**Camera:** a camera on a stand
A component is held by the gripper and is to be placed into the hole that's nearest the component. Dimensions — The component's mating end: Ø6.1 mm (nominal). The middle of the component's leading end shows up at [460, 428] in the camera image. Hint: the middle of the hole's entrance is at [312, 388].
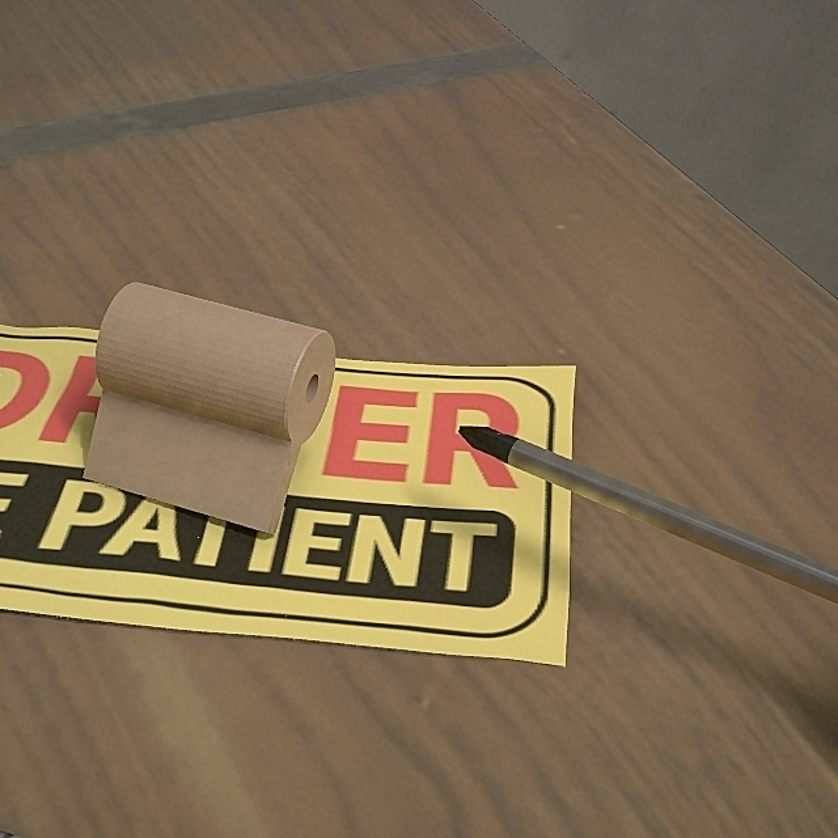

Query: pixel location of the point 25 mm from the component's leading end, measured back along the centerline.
[560, 471]
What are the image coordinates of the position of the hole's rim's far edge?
[317, 390]
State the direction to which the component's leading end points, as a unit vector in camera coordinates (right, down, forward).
[-0.82, -0.35, 0.45]
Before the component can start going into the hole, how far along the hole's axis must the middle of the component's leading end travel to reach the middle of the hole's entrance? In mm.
34.7 mm
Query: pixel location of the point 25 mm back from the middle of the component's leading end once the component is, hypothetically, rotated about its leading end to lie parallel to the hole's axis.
[571, 459]
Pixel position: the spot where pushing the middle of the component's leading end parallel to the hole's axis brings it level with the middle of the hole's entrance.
[311, 388]
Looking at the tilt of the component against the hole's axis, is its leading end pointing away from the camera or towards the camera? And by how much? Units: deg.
11 degrees away
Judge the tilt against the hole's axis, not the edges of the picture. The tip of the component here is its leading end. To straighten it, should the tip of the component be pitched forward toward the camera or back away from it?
The tip should be pitched forward toward the camera.
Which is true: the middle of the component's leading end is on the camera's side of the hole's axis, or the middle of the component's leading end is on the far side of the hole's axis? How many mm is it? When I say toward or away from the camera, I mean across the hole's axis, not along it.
0.3 mm to the camera's side
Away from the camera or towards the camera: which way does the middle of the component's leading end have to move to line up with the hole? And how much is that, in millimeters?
0.3 mm away
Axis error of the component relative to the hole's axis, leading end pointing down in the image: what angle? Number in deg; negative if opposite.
-7
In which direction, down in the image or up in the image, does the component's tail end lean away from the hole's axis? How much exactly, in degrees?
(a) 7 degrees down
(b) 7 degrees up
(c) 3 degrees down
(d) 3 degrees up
a
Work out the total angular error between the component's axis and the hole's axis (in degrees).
13
